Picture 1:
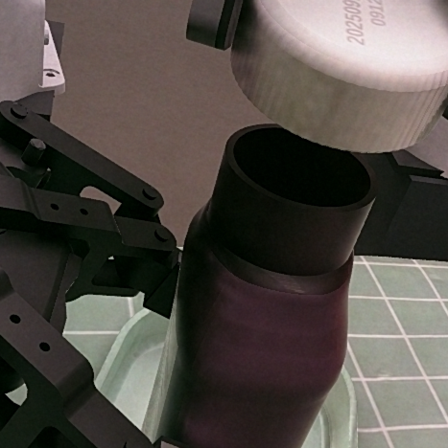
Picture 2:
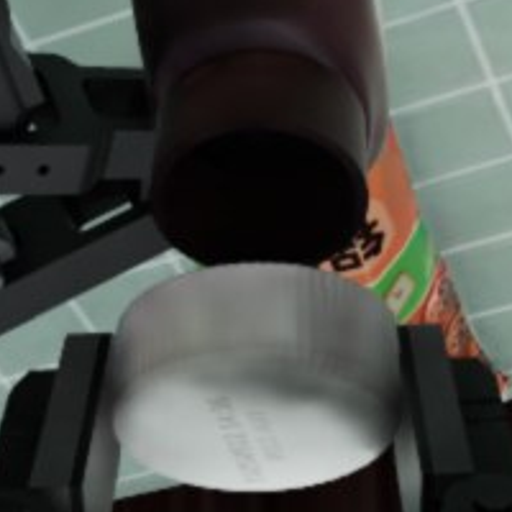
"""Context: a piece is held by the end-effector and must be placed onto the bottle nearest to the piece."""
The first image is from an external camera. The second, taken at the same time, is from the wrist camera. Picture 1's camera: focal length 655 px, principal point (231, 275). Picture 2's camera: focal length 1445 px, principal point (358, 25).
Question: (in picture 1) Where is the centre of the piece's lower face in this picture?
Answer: (336, 78)
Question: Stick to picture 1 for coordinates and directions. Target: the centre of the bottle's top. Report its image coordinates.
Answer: (302, 163)
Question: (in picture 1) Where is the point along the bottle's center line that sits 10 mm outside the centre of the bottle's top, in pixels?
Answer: (317, 123)
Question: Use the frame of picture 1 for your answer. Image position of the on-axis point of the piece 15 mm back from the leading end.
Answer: (364, 7)
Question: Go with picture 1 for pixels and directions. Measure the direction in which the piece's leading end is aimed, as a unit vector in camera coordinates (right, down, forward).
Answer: [-0.20, 0.59, 0.78]
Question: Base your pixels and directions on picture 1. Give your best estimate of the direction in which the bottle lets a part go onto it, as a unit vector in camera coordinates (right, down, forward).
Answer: [-0.23, 0.74, 0.64]
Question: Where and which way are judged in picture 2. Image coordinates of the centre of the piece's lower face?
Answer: (258, 334)
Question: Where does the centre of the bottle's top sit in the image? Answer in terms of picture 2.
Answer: (259, 202)
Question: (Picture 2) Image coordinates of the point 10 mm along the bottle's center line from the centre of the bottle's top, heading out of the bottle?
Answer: (258, 248)
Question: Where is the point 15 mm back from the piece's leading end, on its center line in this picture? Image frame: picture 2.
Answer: (257, 429)
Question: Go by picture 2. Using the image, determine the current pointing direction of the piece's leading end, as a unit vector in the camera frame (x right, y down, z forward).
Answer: [-0.04, -0.76, 0.65]
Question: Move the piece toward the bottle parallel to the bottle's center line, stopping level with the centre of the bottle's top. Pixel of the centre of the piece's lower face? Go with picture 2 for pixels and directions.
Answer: (260, 225)
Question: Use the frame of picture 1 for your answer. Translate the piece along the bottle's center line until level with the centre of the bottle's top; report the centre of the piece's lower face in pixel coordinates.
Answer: (301, 175)
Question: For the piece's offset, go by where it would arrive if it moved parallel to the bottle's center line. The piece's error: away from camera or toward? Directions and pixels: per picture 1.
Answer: Toward the camera.
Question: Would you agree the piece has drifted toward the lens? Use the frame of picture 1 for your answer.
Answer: Yes
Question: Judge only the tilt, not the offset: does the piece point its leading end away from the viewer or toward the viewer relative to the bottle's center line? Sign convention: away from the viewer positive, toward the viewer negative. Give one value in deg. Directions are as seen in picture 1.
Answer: 12
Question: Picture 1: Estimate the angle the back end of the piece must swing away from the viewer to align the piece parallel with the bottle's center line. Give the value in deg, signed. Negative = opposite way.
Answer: 12
